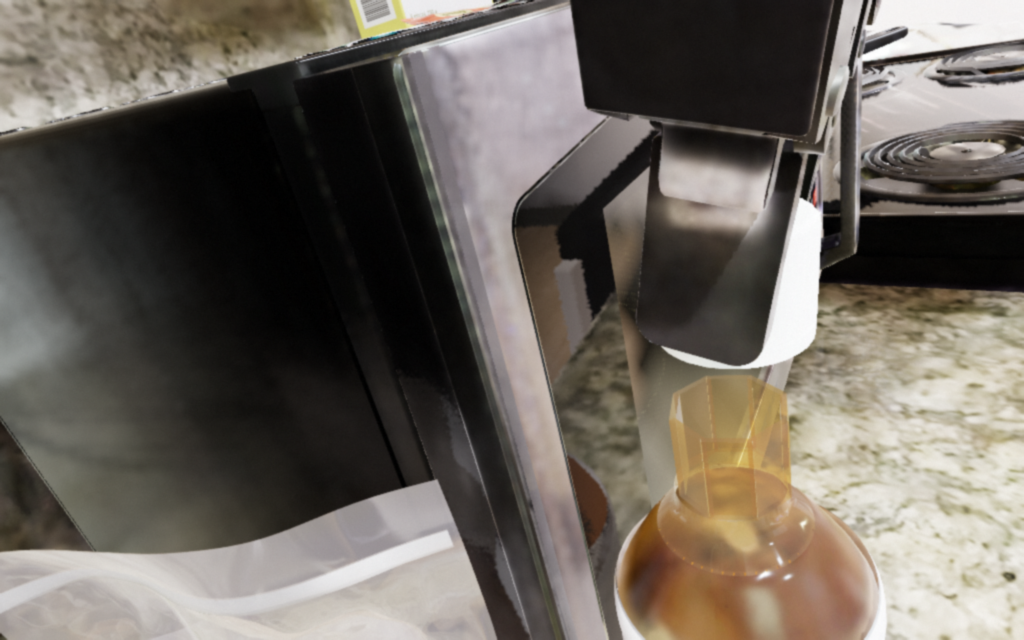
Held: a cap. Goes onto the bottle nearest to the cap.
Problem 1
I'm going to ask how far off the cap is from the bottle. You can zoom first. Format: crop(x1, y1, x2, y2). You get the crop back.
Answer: crop(630, 270, 860, 500)
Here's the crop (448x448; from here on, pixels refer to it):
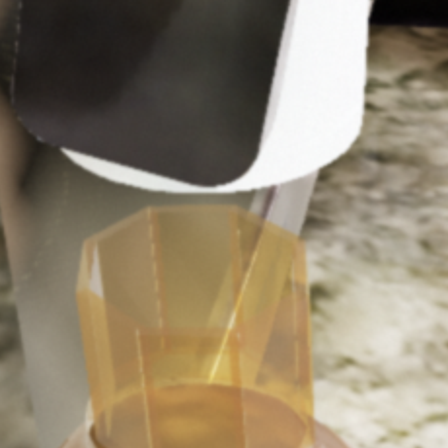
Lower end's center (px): [200, 115]
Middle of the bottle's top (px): [189, 265]
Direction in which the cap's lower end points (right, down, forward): [0.21, 0.87, 0.44]
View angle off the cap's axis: 60°
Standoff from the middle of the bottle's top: 18.6 mm
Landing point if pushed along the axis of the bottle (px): [211, 259]
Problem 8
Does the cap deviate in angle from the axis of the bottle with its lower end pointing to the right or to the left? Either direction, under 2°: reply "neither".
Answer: neither
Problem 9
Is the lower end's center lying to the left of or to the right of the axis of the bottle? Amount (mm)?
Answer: 2.4 mm right
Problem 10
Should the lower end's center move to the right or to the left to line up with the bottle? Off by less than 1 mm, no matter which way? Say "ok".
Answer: Left
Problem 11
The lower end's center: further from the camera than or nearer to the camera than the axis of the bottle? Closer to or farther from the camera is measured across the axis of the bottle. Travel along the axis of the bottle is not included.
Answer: Further
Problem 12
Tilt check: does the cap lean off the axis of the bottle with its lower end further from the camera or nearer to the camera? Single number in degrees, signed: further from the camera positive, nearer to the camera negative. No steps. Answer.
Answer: 0
